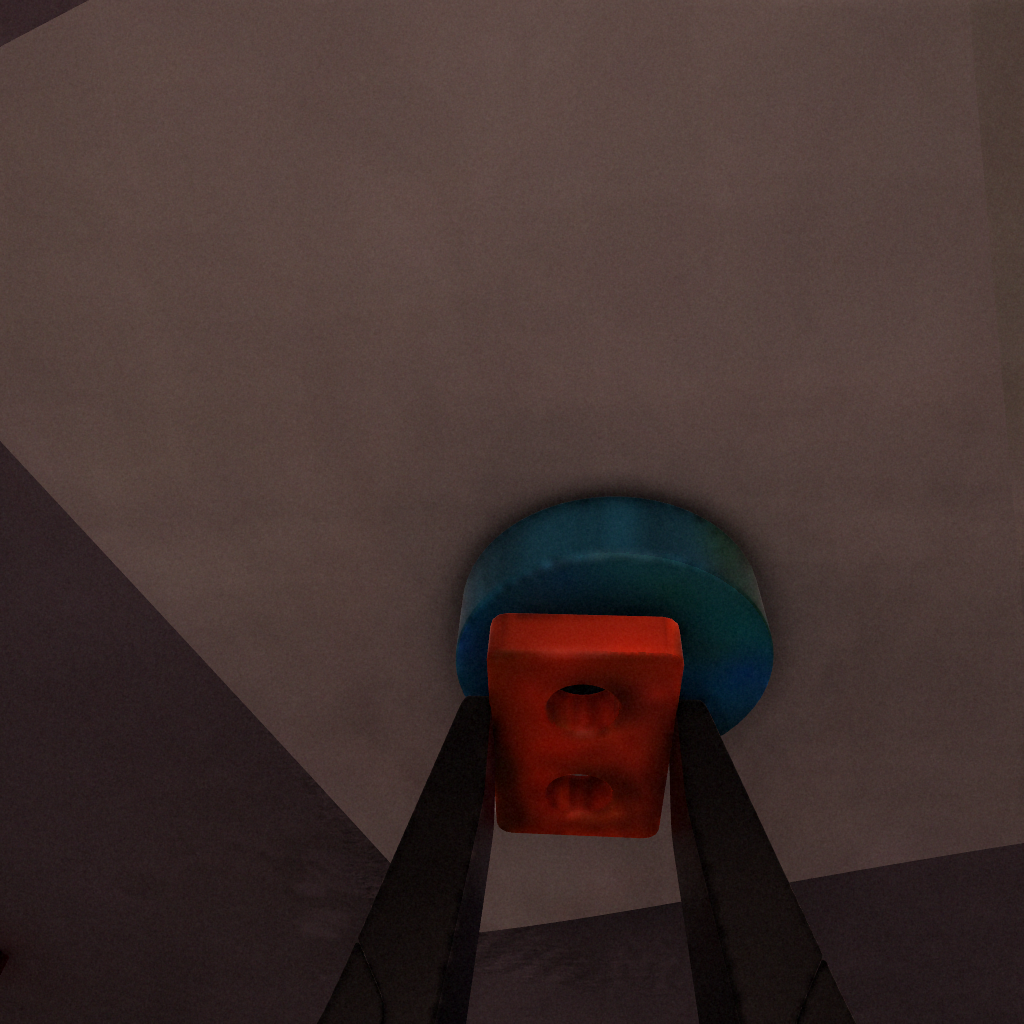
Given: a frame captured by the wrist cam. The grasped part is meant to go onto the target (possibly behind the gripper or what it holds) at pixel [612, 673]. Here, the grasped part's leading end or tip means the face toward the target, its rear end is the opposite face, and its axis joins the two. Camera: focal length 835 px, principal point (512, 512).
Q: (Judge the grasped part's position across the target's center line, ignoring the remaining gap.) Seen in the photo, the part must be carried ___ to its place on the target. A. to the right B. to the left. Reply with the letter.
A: A
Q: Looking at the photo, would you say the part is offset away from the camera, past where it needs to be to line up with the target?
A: No
